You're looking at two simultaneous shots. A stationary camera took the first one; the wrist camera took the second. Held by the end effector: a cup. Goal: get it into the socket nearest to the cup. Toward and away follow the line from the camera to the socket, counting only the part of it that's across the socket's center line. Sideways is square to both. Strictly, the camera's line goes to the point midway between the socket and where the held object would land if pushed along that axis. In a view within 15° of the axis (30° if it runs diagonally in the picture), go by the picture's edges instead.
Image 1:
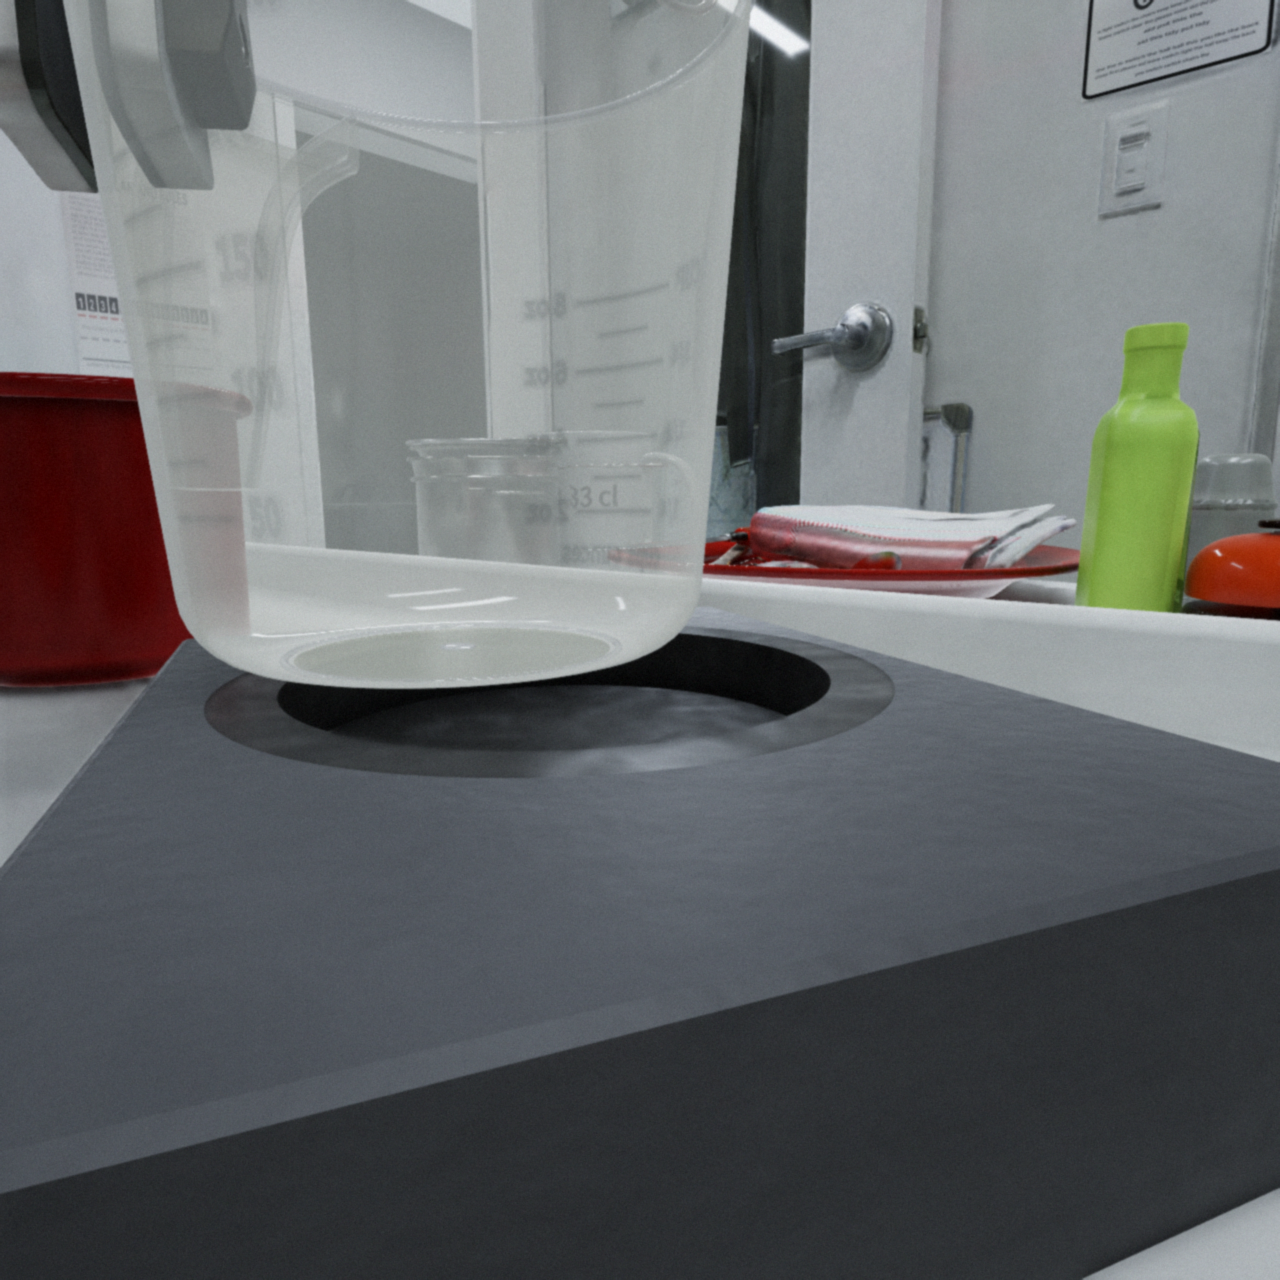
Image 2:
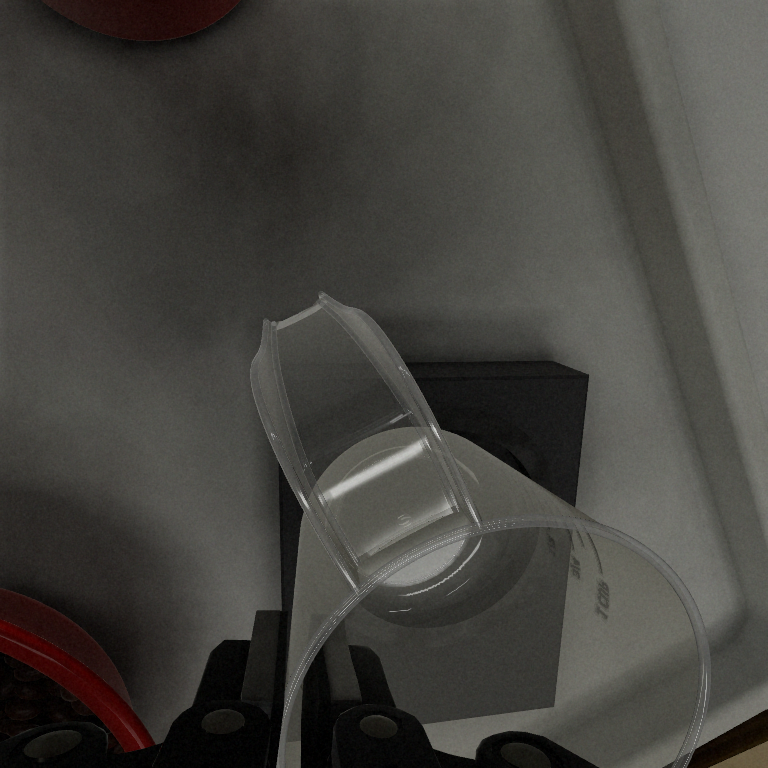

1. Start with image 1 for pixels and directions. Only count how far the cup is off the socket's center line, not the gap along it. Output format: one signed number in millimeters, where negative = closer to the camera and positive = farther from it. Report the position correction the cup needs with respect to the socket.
-4.1
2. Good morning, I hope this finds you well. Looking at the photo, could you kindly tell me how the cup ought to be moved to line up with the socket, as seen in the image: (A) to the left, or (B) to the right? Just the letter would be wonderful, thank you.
B
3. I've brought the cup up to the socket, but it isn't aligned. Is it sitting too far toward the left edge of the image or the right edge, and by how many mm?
The left edge, 14.3 mm
